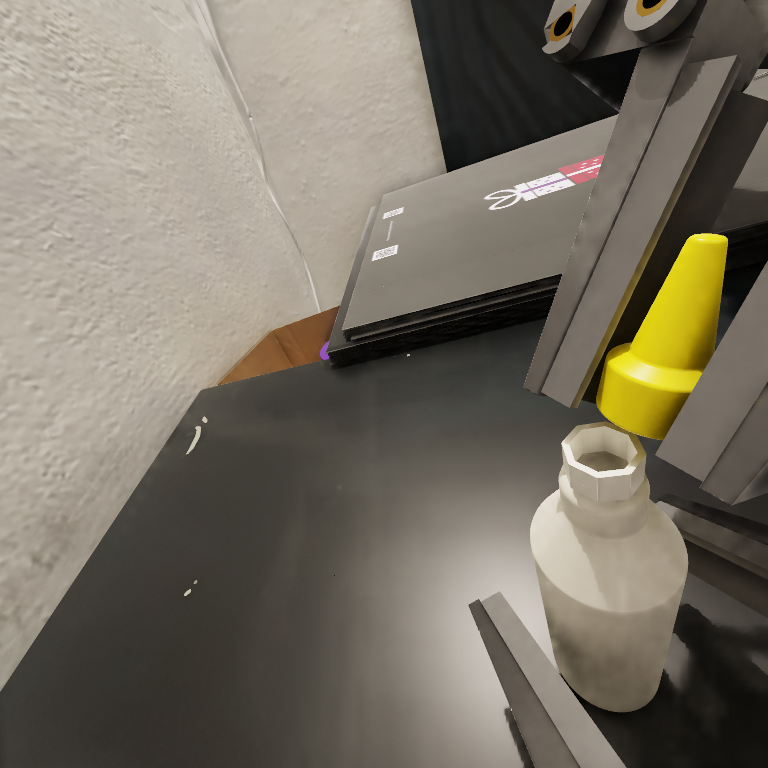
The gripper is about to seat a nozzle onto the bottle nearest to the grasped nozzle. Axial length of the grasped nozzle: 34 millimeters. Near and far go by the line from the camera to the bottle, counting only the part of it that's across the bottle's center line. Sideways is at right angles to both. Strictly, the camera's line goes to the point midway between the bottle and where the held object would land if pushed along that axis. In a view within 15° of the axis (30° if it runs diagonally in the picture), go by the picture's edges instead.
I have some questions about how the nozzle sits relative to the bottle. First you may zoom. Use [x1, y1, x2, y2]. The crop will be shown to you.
[418, 160, 768, 510]
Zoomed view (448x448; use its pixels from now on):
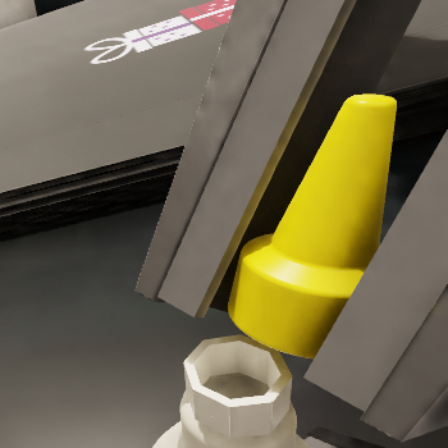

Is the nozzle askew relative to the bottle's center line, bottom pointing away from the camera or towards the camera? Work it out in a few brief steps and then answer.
If it were straight, the nozzle would be seen about 46° from end-on
It's seen about 60° from end-on
Its top leans 60 - 46 = 14° away from the camera, so its bottom points towards the camera
So: Towards

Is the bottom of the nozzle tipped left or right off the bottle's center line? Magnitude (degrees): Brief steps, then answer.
Bottom at (297, 322)
30 mm back along its center line: (361, 129)
If it were straight, that would be at (313, 150)
The difference has a component of 51.7 px right
At about 9.9 px/mm, that's 51.7 / 9.9 = 5.2 mm
Its top leans asin(5.2 / 30) = 10° that way, so its bottom points left
So: 10 deg left

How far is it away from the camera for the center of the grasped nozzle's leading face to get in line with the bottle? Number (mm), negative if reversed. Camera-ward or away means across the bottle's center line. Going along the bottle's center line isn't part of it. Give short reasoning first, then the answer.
Bottom at (297, 322), bottle at (235, 368)
Gap along the axis ≈ 4.5 mm
Pushed straight on, it lands at (295, 342)
Its miss has a component of 31.8 px away from the camera
Scale that way ≈ 4.54 px/mm
Offset = 31.8 / 4.54 = 7.0 mm
So: -7.0

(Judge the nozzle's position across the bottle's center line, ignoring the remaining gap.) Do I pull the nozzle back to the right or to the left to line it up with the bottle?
left

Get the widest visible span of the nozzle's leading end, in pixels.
153

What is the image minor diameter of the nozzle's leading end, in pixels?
64

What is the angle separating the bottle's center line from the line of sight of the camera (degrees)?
41

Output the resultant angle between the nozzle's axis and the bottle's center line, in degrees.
16
